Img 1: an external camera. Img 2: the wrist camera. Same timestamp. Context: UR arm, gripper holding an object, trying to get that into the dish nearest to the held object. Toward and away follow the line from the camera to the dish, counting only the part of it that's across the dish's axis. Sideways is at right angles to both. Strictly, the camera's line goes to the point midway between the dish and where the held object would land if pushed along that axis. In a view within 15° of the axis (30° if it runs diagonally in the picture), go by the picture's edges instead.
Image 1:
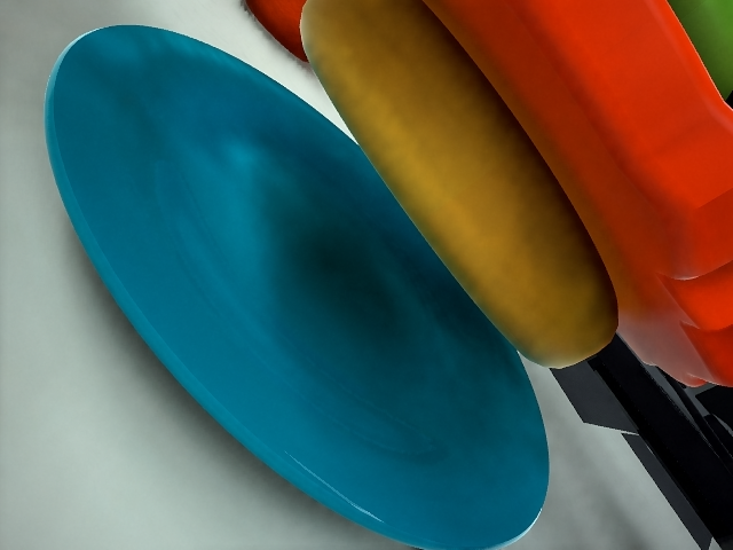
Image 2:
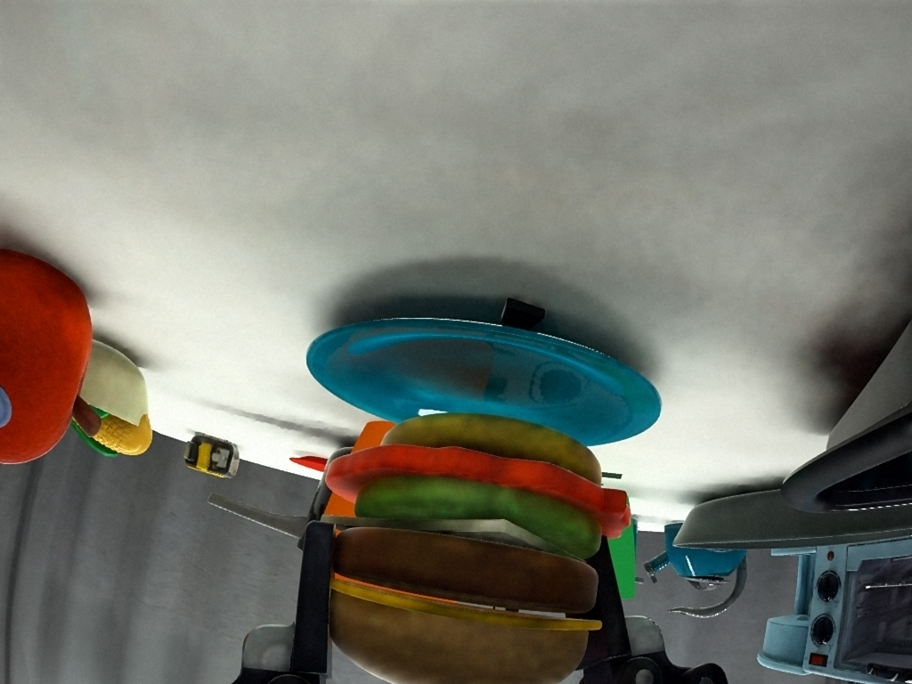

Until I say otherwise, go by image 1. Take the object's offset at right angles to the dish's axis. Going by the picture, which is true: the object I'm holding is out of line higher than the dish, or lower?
lower
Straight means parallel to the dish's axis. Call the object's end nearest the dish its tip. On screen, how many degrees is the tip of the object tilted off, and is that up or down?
6.4°, up
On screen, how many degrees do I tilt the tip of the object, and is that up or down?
6.4°, down
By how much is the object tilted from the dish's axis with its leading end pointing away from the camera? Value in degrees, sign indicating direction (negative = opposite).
-6.4
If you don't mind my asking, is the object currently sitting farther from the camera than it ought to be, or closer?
closer
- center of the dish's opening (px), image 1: [375, 238]
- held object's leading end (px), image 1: [423, 203]
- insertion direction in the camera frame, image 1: [-0.69, 0.60, 0.41]
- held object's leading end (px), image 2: [490, 454]
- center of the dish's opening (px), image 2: [479, 406]
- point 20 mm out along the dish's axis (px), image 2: [467, 476]
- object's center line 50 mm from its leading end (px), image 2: [460, 634]
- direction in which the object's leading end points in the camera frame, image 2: [0.17, -0.82, 0.54]
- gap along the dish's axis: 12 mm
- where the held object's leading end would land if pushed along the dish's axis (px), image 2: [497, 413]
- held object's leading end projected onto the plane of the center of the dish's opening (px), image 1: [370, 251]
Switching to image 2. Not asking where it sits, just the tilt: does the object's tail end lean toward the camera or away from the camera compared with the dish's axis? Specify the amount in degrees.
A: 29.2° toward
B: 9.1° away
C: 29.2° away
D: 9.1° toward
D
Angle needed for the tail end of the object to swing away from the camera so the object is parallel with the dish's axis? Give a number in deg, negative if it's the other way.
+9.1
